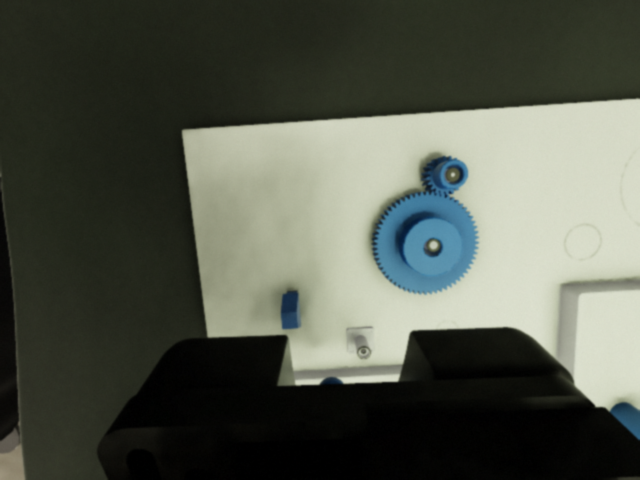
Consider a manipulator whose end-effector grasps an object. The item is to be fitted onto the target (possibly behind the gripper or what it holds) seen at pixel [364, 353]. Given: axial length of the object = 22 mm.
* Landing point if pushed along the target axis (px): (330, 364)
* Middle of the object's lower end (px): (331, 390)
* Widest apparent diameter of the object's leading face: 28 px
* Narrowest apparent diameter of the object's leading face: 27 px

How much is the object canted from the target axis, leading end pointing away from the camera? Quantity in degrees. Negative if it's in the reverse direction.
+5
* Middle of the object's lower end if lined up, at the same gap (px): (370, 377)
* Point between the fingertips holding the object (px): (331, 396)

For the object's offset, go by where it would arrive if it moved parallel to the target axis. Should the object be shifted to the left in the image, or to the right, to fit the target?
It should be shifted to the right.

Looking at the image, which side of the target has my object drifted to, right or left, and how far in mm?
Left, 21 mm
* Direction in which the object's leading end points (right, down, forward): [-0.01, -0.05, 1.00]

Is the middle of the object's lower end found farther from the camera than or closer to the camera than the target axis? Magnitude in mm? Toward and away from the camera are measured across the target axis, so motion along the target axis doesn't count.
4 mm farther

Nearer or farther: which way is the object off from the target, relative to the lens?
Farther
